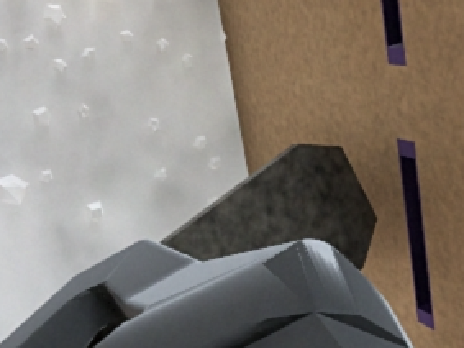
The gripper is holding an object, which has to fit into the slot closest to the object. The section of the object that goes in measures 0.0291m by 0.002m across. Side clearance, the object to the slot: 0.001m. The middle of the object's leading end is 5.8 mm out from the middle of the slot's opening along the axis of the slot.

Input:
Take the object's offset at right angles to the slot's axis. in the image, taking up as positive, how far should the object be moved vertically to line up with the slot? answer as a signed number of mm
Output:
-13.2 mm
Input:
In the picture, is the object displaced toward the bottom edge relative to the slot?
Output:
No
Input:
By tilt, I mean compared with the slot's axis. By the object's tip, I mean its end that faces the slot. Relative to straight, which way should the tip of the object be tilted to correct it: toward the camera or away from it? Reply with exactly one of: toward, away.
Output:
toward
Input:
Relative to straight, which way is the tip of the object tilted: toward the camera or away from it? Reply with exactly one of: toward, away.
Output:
away
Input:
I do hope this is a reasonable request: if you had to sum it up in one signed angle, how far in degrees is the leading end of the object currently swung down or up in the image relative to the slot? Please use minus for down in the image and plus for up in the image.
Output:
+18°
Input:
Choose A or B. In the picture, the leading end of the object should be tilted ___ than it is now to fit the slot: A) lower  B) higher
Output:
A
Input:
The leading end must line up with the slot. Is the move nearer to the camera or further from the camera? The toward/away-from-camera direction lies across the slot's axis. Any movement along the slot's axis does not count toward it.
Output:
nearer
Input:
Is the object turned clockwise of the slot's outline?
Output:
No.
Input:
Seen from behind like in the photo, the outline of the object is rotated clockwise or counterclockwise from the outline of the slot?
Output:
counterclockwise
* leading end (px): (356, 182)
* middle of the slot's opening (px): (416, 236)
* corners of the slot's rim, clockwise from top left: (400, 155), (414, 158), (431, 315), (417, 307)
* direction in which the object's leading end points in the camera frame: [0.72, -0.54, 0.44]
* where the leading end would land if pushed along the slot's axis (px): (380, 174)
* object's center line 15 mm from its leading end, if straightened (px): (288, 207)
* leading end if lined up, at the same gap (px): (391, 246)
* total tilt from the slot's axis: 18°
